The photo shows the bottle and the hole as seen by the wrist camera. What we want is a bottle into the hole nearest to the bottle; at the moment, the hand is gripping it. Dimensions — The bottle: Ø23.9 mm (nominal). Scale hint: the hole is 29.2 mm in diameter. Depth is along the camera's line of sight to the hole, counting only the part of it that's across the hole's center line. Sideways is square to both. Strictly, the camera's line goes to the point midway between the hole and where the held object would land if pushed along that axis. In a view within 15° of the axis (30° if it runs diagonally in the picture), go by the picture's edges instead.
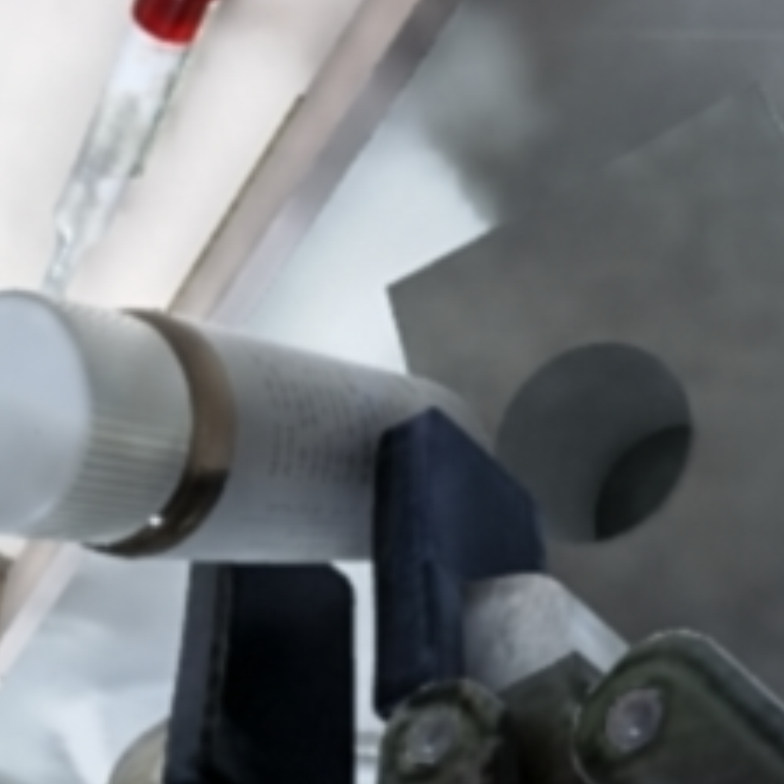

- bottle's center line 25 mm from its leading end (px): [313, 458]
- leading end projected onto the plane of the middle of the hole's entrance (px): [473, 506]
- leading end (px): [413, 470]
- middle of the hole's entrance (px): [590, 441]

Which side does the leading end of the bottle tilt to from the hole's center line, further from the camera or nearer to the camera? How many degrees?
11° further

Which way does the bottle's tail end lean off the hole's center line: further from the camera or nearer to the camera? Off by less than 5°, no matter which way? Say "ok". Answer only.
nearer

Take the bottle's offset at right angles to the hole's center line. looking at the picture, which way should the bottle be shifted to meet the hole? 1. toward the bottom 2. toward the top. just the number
2

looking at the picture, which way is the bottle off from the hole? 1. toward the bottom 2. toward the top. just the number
1

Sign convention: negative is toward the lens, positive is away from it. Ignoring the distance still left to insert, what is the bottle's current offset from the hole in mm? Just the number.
9.5
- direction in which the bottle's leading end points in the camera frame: [0.48, 0.31, 0.82]

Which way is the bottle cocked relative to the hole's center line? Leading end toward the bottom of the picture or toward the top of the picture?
up

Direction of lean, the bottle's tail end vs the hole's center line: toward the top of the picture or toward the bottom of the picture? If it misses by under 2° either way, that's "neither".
down
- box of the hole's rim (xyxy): [494, 342, 691, 544]
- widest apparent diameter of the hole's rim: 214 px
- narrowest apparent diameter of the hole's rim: 183 px
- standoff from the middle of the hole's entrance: 17.0 mm
